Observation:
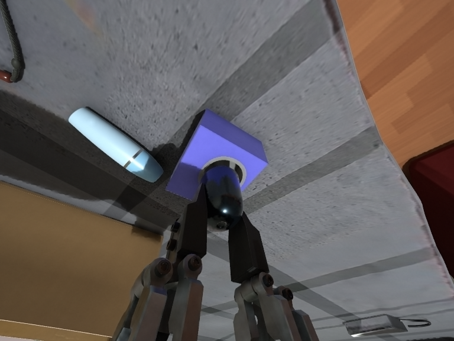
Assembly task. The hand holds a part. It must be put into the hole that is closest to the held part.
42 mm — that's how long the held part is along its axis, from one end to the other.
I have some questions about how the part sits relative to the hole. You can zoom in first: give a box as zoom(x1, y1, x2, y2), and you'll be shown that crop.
zoom(160, 110, 280, 230)
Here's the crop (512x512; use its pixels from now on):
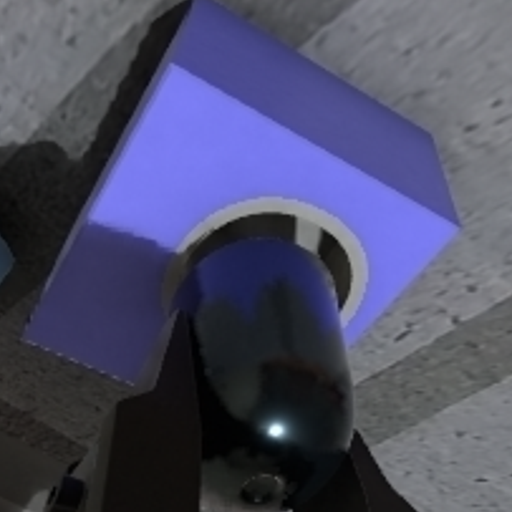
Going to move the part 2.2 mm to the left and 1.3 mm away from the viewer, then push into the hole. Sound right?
No. That move goes the wrong way. Swing the part's rear end 6° to the left, pivoting on its leading end. Move the part 2.2 mm to the right and 1.3 mm away from the viewer. Then guide it straight in.
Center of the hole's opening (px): (263, 291)
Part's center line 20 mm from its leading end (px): (255, 384)
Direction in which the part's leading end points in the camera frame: [-0.08, -0.61, 0.79]
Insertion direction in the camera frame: [0.02, -0.60, 0.80]
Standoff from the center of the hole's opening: 7.8 mm
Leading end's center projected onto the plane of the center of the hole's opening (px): (253, 285)
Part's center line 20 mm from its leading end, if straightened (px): (244, 383)
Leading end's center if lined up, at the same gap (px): (261, 315)
